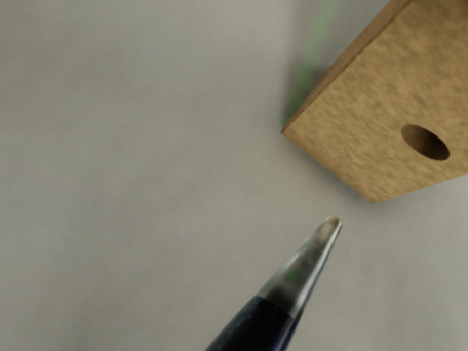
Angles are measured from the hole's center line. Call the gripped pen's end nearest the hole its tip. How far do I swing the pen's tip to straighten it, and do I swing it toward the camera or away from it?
7°, toward the camera

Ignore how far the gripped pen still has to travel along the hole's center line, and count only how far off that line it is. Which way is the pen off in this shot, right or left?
It's off to the left.

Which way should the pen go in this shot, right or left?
It should go right.

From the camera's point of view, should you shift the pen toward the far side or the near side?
The far side

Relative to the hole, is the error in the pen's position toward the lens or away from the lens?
Toward the lens
